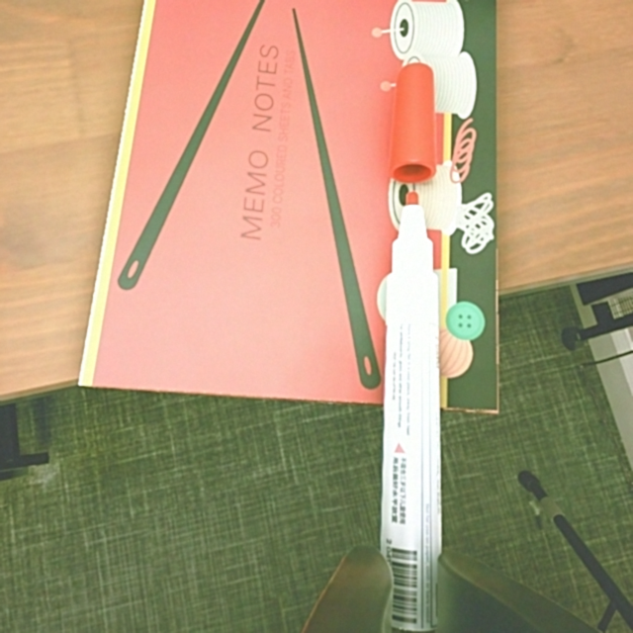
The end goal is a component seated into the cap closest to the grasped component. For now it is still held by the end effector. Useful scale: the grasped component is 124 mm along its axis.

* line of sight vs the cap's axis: 63.0°
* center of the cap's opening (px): [412, 173]
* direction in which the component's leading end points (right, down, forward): [0.06, -0.97, 0.24]
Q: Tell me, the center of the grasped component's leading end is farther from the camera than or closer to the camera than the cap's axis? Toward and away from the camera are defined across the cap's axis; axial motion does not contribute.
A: farther
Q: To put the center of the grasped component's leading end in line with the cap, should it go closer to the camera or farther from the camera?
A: closer
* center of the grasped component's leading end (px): [412, 193]
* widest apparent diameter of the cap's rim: 39 px
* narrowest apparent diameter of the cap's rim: 18 px
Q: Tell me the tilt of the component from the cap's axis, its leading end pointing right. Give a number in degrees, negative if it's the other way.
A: -1.1
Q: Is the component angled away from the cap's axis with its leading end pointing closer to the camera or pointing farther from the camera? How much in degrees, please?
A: farther, 3.5°
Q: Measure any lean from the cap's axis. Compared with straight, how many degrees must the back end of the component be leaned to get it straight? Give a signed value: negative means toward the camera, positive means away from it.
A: +3.5°
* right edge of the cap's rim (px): [431, 172]
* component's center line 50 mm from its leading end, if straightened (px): [407, 345]
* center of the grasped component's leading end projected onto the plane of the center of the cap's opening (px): [413, 178]
